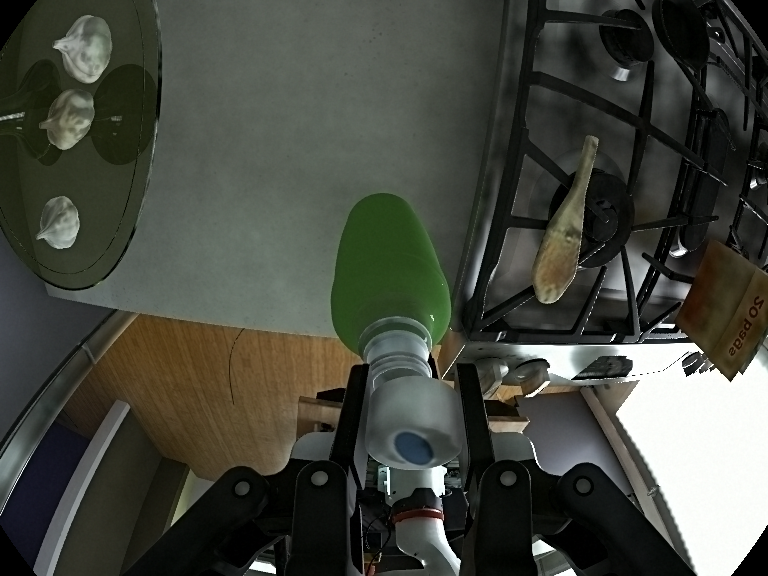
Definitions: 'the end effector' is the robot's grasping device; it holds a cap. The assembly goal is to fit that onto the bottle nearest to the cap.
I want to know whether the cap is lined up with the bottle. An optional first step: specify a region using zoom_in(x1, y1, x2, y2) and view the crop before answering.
zoom_in(240, 260, 490, 510)
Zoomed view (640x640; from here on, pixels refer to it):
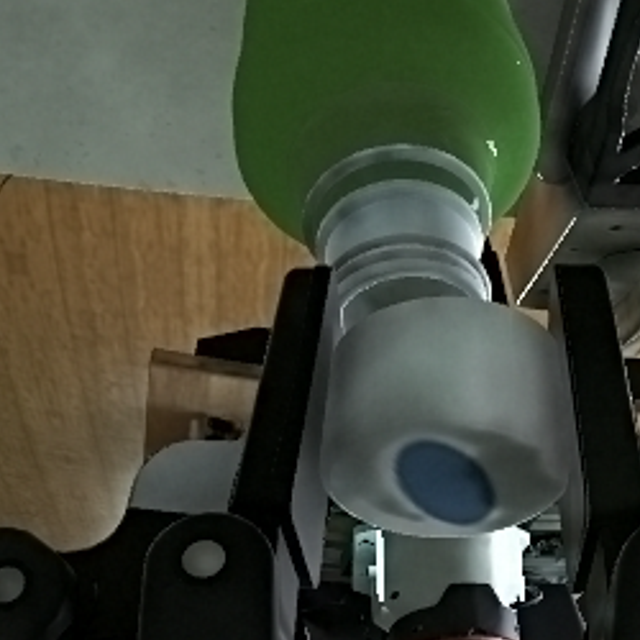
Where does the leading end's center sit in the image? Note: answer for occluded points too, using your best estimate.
x=446, y=374
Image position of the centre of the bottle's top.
x=407, y=328
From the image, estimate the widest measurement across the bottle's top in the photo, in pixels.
167 px
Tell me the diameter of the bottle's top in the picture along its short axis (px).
109 px
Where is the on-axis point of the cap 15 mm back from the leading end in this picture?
x=446, y=472
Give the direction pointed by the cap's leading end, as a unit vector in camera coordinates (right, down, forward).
[0.07, -0.50, 0.87]
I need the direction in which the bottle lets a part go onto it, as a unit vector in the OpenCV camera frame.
[-0.03, -0.49, 0.87]
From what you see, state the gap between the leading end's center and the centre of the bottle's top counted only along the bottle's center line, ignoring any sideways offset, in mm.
19 mm
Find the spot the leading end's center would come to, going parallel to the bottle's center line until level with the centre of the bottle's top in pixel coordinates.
x=433, y=276
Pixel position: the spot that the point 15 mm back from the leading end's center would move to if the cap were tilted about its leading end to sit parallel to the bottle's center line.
x=459, y=471
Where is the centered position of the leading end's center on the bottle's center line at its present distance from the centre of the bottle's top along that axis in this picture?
x=416, y=424
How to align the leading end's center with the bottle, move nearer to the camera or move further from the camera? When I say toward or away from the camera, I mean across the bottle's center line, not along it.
Further
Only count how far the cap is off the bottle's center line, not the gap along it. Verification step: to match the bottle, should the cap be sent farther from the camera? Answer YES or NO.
YES
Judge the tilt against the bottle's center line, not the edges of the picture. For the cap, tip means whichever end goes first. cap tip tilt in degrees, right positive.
5.6
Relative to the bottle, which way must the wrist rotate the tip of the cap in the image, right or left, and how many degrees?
Left, 5.6 degrees
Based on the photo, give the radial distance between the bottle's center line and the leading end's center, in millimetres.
12 mm
